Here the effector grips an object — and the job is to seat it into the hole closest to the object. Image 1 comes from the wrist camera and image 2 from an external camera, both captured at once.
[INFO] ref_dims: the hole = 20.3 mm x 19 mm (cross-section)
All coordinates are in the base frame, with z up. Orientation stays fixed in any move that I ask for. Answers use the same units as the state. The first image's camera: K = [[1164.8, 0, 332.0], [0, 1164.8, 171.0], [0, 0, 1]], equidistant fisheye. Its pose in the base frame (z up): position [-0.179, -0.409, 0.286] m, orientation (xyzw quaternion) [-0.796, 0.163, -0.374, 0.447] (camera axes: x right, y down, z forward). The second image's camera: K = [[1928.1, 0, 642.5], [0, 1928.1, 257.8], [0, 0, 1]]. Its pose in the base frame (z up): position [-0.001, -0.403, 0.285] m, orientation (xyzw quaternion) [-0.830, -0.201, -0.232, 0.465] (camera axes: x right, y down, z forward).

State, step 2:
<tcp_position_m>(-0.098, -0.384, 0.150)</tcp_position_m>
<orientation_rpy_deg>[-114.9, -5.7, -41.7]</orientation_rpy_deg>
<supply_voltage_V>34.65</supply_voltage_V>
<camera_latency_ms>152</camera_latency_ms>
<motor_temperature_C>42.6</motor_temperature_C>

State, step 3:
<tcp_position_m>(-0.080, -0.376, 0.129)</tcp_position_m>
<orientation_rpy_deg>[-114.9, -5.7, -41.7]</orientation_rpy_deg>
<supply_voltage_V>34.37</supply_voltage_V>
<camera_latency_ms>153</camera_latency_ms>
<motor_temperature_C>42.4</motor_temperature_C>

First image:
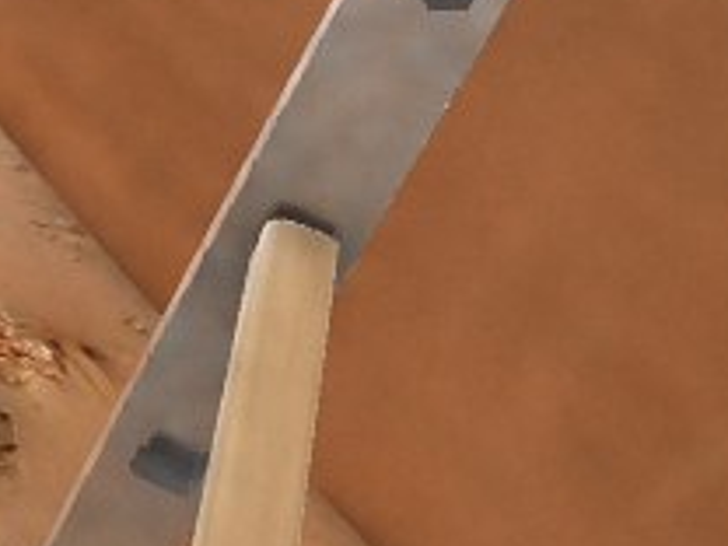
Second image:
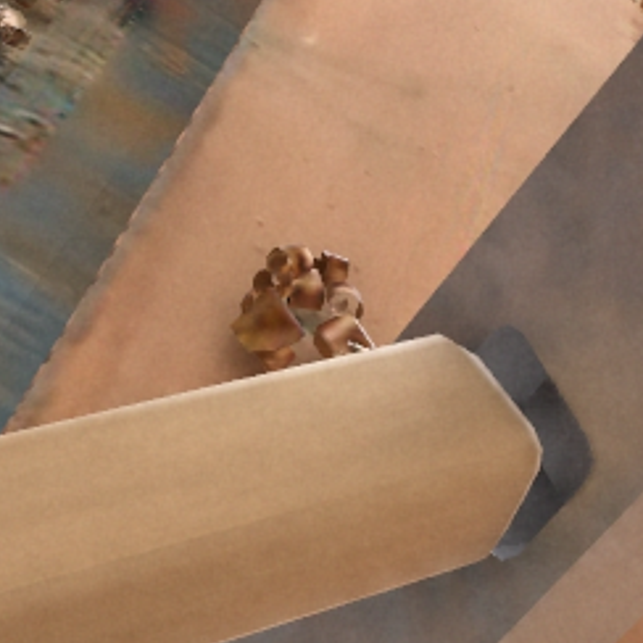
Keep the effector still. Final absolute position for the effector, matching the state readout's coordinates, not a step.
(-0.080, -0.376, 0.129)

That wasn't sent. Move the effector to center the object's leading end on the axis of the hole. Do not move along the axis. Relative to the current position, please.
(0.000, 0.000, 0.000)

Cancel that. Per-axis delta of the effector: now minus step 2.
(0.018, 0.008, -0.021)
